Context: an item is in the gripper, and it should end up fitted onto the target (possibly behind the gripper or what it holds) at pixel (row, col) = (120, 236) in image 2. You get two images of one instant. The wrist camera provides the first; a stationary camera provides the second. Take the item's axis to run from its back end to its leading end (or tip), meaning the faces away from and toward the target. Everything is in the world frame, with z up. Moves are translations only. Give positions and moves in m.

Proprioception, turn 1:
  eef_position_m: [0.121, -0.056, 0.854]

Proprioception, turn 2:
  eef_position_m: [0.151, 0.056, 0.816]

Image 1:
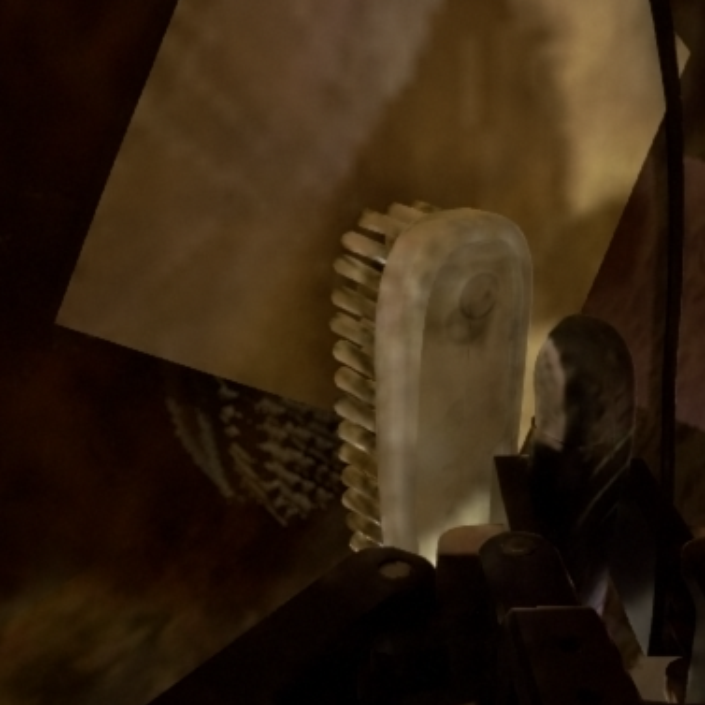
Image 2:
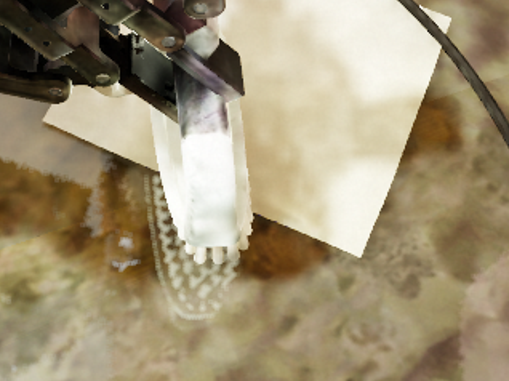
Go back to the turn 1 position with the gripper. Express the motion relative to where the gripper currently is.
[-0.030, -0.112, 0.038]
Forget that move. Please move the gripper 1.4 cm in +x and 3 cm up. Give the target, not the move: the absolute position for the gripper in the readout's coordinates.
[0.165, 0.056, 0.846]
